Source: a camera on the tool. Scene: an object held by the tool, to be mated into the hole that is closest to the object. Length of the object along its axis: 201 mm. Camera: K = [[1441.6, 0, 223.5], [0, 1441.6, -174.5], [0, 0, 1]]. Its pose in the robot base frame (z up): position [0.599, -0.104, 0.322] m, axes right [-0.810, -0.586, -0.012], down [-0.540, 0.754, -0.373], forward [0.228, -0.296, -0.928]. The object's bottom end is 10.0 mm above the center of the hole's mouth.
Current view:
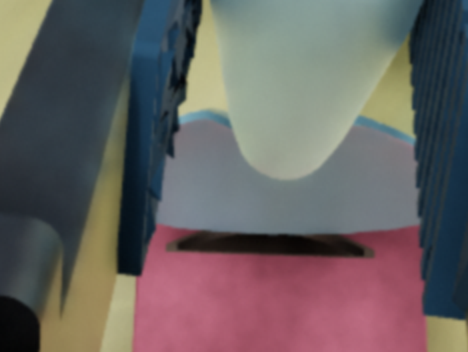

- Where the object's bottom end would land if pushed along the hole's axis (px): (260, 235)

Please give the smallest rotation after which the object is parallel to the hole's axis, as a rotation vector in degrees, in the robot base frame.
[-4, -2, 0]

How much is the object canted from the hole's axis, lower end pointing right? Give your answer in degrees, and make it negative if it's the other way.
-1.1
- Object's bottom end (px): (260, 230)

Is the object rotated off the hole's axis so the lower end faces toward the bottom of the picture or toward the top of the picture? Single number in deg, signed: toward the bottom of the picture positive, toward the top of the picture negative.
4.6

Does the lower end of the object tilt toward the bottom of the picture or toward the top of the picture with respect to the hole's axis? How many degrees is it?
Down, 4.6°
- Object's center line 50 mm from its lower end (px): (269, 175)

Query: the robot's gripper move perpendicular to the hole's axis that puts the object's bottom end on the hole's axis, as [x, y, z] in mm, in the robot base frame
[-2.0, -0.9, 0.0]

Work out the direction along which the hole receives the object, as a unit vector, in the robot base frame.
[0.00, 0.00, -1.00]

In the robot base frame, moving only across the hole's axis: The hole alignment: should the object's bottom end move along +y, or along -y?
-y
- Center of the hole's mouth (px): (270, 238)
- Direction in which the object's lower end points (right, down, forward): [-0.01, 0.45, 0.90]
